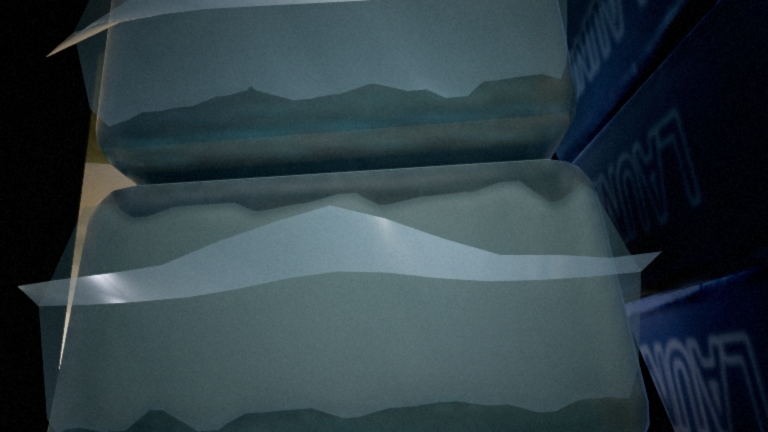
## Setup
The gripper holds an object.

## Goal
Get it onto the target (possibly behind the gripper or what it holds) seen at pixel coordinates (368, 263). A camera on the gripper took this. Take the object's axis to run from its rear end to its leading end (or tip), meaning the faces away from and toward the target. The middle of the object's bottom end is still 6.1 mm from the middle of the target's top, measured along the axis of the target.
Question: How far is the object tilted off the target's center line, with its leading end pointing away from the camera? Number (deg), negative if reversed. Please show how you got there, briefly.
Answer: If it were straight, the object would be seen about 79° from end-on
It's seen about 73° from end-on
Its rear end leans 79 - 73 = 6° towards the camera, so its leading end points away from the camera
Answer: +6
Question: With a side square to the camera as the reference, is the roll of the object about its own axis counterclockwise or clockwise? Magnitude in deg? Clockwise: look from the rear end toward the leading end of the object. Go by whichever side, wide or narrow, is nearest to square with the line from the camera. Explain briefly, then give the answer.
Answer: Across its leading end, its midline runs from (232, 305) to (504, 289)
Square to the camera, that would run from (230, 304) to (503, 291)
So it's rolled about 3° counterclockwise
Answer: Counterclockwise, 3 degrees
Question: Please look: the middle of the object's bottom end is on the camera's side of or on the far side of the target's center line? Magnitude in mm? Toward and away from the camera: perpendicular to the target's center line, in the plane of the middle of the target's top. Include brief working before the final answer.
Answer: Leading end at (368, 297), target at (368, 263)
Gap along the axis ≈ 6.1 mm
Pushed straight on, it lands at (366, 264)
Its miss has a component of 1.0 px away from the camera
Scale that way ≈ 1.4 px/mm
Offset = 1.0 / 1.4 = 0.7 mm
Answer: Far side, 0.7 mm
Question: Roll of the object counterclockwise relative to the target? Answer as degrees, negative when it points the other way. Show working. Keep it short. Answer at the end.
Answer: Across its leading end, its midline runs from (232, 305) to (504, 289)
Matched to the target, that would run from (232, 306) to (505, 288)
So it's rolled about 1° clockwise
Answer: -1
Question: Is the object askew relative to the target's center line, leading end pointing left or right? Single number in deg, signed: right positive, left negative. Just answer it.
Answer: +1
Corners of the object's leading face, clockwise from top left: (95, 177), (583, 145), (474, 344), (285, 356)
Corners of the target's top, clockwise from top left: (95, 164), (577, 125), (472, 301), (289, 314)
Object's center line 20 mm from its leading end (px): (373, 417)
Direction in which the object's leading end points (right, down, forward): [-0.05, -0.91, 0.42]
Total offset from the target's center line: 0.8 mm
